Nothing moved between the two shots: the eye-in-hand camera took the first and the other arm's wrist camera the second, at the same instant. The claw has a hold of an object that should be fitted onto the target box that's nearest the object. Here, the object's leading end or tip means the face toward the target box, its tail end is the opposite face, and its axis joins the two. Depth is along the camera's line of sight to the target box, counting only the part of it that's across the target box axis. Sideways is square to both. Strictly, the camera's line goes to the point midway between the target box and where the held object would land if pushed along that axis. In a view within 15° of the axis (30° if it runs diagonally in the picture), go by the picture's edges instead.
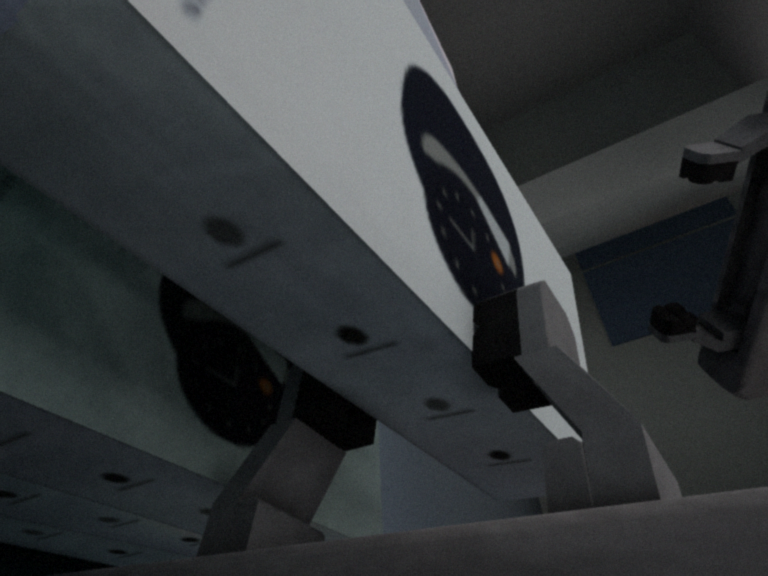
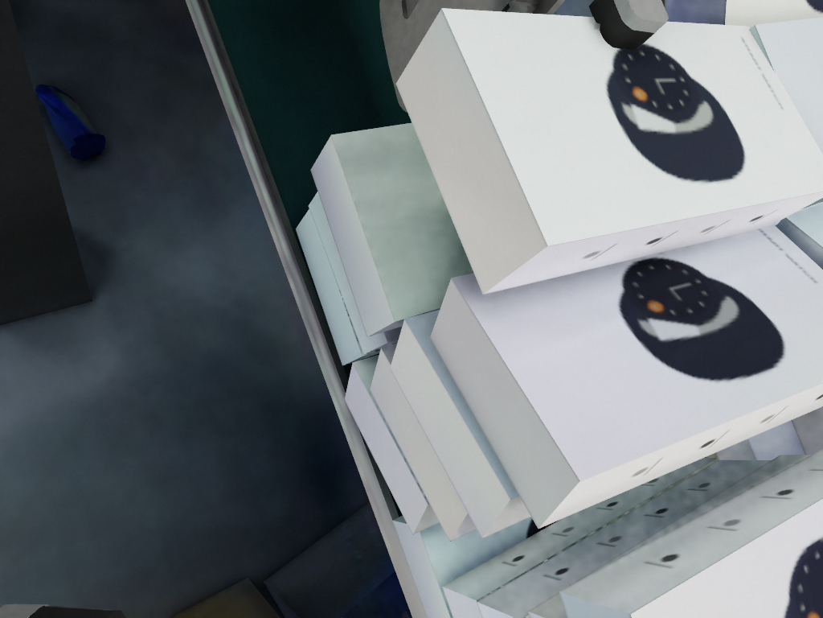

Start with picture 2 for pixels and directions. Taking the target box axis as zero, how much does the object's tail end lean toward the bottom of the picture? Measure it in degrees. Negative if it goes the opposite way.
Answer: -6
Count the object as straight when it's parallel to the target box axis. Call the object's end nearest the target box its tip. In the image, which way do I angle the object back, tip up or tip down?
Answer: Tip up
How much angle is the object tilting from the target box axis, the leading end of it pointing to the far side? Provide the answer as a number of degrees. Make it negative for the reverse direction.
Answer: -8
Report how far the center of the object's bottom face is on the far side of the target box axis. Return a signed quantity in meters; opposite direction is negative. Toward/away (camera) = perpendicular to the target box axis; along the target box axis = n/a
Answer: 0.0042
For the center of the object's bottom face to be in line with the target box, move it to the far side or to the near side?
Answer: Near side
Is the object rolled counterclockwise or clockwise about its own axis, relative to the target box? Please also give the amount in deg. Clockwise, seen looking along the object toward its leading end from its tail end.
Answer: Clockwise, 2°
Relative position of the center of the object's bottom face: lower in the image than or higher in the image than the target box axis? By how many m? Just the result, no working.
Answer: Lower, 0.0098 m
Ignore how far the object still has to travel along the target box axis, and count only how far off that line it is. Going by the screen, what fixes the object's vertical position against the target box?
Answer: Bring it higher
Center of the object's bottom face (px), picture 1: [358, 256]
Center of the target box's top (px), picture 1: [242, 347]
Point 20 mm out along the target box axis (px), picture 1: [299, 324]
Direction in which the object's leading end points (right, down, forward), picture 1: [-0.82, 0.29, 0.49]
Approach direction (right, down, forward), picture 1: [-0.87, 0.35, 0.34]
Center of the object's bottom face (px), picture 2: [605, 165]
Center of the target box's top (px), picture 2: [523, 190]
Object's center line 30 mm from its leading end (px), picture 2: [663, 117]
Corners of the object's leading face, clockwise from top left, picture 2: [395, 83], [686, 79], [766, 227], [482, 294]
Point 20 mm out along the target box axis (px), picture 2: [549, 172]
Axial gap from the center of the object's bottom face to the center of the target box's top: 0.0435 m
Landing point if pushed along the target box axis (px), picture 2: [541, 205]
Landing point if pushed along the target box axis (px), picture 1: [230, 312]
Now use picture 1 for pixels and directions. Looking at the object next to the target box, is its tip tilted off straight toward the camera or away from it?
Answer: Its tip is tilted off away from the camera.
